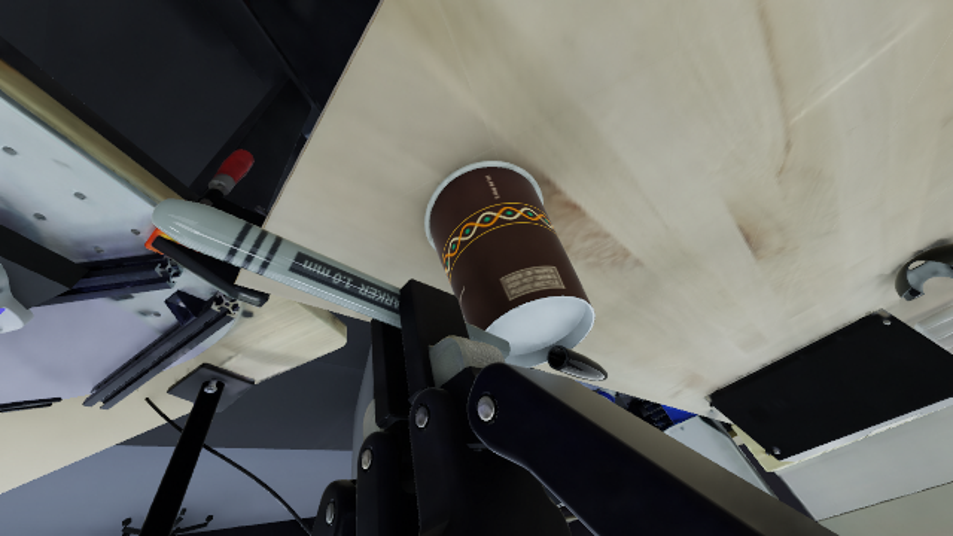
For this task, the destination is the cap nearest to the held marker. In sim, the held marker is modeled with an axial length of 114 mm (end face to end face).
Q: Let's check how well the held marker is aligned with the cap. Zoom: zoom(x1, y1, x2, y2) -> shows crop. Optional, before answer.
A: zoom(450, 270, 600, 420)
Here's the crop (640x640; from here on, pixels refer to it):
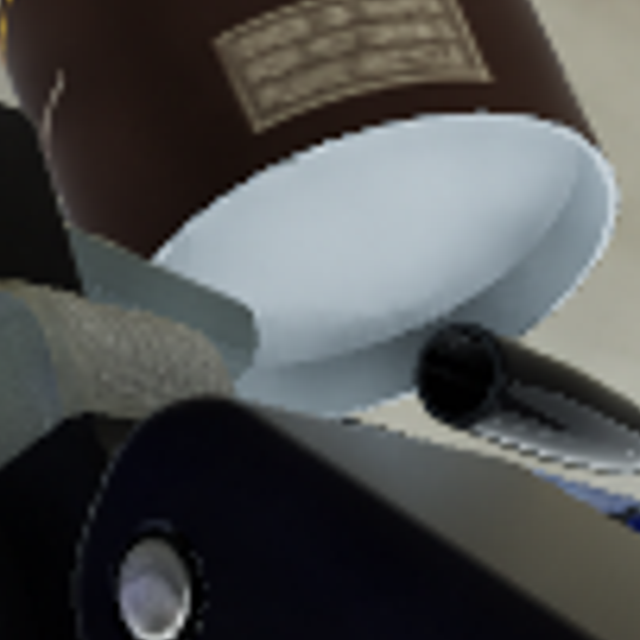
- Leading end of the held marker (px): (224, 342)
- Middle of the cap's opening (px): (456, 373)
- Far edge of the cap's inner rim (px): (423, 361)
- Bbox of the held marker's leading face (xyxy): [192, 299, 258, 387]
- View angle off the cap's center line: 35 degrees
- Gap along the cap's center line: 44.5 mm
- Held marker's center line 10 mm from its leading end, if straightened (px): (154, 318)
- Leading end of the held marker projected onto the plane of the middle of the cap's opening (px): (471, 429)

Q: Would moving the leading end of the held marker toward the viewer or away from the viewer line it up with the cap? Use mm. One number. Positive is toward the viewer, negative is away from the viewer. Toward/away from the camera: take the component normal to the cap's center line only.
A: -4.2

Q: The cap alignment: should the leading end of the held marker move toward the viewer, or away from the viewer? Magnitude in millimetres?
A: 4.2 mm away
